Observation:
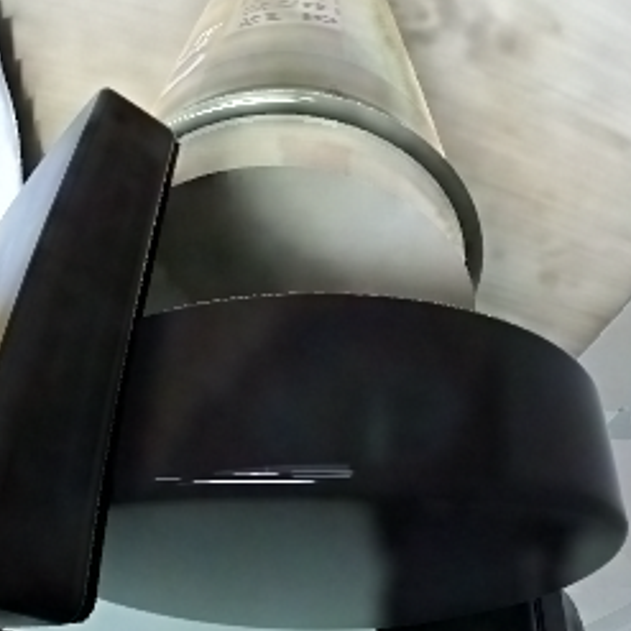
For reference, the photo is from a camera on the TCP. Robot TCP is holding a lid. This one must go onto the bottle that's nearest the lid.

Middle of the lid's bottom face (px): [317, 467]
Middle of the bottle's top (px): [280, 335]
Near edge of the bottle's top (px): [280, 163]
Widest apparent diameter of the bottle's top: 389 px
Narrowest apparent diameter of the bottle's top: 277 px
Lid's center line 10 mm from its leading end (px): [316, 576]
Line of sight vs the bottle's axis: 46.9 deg
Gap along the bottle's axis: 19.8 mm
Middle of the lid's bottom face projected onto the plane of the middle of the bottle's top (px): [316, 310]
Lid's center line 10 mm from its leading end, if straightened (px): [316, 571]
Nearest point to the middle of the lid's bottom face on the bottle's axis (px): [272, 488]
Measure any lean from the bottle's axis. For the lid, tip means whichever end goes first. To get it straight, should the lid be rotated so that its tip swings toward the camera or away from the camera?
Away from the camera
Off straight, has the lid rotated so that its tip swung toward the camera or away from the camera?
Toward the camera
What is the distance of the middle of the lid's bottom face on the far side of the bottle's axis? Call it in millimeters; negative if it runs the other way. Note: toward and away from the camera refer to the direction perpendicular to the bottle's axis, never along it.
-4.1
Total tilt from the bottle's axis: 8.2 deg
